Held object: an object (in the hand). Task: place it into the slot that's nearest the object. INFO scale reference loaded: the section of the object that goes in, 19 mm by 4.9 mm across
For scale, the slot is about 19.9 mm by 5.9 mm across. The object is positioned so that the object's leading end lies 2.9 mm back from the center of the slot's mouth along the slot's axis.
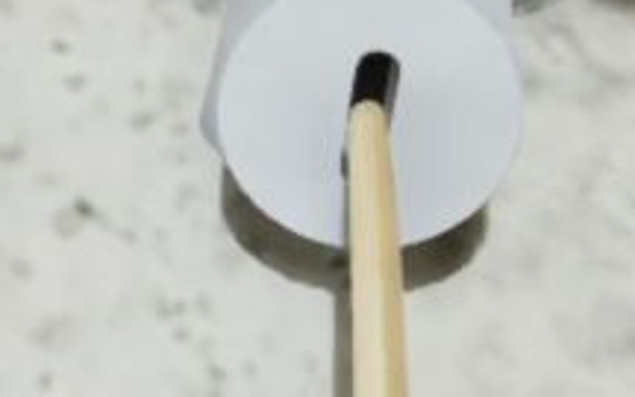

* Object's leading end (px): [373, 147]
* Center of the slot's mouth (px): [369, 119]
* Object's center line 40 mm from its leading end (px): [371, 317]
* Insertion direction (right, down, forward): [0.02, -0.57, 0.82]
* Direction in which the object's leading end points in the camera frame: [0.02, -0.58, 0.82]
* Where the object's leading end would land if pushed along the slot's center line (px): [373, 136]
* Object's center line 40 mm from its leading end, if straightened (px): [373, 315]

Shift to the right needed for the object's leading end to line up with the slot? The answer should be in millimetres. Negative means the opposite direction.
-0.5

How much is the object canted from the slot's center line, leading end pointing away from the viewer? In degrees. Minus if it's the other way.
0

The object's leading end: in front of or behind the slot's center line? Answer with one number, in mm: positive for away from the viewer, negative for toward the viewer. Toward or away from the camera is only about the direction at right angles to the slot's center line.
2.6

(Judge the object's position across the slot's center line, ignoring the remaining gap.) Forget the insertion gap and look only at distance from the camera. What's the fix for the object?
Move it toward the camera.

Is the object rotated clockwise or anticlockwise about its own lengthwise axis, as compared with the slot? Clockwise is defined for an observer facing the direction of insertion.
Anticlockwise

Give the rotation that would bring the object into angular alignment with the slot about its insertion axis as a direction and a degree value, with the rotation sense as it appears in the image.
clockwise 16 deg
